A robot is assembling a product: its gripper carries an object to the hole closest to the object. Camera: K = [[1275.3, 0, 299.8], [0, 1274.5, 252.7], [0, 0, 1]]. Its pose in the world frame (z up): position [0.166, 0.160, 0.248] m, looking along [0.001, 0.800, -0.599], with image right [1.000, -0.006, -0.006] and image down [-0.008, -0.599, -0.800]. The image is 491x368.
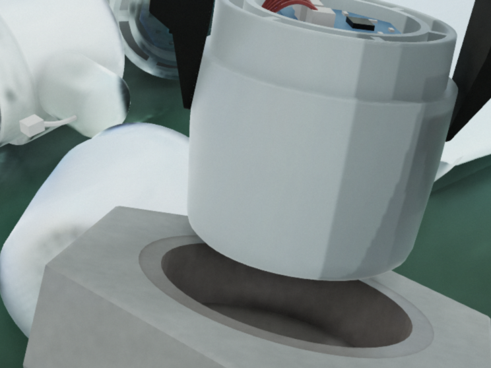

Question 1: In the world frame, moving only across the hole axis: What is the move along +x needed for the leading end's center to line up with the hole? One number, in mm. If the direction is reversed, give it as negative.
-0.8

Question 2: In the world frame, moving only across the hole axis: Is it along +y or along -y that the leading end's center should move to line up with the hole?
-y

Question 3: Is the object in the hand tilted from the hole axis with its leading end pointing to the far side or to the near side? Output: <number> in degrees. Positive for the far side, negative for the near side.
+5

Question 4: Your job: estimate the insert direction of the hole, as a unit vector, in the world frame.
[-0.27, -0.33, -0.90]

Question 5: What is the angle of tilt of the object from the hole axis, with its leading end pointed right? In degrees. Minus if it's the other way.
+6

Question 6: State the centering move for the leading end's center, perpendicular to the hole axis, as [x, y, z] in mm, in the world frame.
[-0.8, -21.6, 8.2]

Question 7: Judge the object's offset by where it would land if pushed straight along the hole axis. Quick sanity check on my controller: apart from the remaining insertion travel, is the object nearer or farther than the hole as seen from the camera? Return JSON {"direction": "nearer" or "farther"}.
{"direction": "farther"}

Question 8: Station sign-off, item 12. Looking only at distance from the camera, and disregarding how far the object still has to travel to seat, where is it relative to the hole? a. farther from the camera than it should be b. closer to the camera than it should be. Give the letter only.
a

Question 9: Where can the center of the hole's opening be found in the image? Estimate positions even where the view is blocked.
[287, 291]

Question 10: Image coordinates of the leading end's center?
[297, 240]

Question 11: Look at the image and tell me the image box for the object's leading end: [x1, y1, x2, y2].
[191, 202, 402, 285]

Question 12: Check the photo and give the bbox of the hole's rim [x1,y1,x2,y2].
[160, 243, 412, 347]

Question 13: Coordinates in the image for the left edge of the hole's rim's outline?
[162, 256]

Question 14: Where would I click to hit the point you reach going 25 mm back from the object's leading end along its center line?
[315, 141]

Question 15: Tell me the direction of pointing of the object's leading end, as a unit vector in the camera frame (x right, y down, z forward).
[-0.16, 0.92, 0.36]

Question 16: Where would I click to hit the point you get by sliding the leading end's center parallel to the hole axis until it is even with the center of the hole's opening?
[291, 262]

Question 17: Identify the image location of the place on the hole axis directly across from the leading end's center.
[294, 268]

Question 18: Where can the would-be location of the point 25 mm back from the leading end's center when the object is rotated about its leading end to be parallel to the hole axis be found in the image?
[325, 141]
